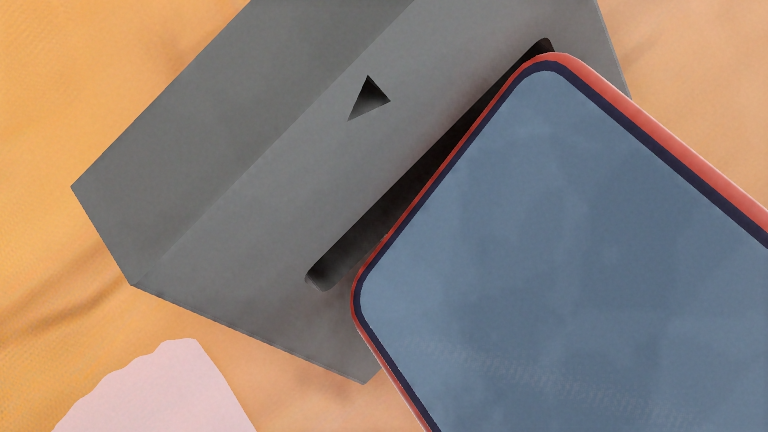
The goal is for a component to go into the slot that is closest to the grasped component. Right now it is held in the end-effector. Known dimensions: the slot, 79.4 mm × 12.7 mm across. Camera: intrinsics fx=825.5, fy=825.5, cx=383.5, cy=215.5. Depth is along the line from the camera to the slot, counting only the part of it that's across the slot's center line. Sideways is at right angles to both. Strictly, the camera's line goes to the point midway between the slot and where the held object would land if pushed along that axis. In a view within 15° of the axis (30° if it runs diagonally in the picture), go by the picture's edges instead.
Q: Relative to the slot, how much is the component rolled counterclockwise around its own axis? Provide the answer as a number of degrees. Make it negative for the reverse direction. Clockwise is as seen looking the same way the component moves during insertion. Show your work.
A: Across its leading end, its midline runs from (360, 283) to (536, 60)
Matched to the slot, that would run from (336, 274) to (553, 78)
So it's rolled about 16° counterclockwise
Answer: 16

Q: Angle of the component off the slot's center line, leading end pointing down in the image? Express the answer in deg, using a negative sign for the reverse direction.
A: -4

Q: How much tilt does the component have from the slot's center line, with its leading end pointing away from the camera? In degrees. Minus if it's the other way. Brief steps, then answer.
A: Leading end at (443, 178)
50 mm back along its center line: (583, 333)
If it were straight, that would be at (599, 327)
The difference has a component of 6.1 px closer to the camera
At about 1.67 px/mm, that's 6.1 / 1.67 = 3.7 mm
Its tail end leans asin(3.7 / 50) = 4° that way, so its leading end points farther from the camera
Answer: 4

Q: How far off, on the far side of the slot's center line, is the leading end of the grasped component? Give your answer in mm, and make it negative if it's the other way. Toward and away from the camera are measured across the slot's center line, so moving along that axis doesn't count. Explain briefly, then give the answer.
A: Leading end at (443, 178), slot at (431, 168)
Gap along the axis ≈ 5.6 mm
Pushed straight in, it lands at (429, 164)
Its miss has a component of 4.7 px closer to the camera
Scale that way ≈ 2.38 px/mm
Offset = 4.7 / 2.38 = 2.0 mm
Answer: -2.0

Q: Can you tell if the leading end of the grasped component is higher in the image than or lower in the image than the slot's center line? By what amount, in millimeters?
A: higher, 0.3 mm
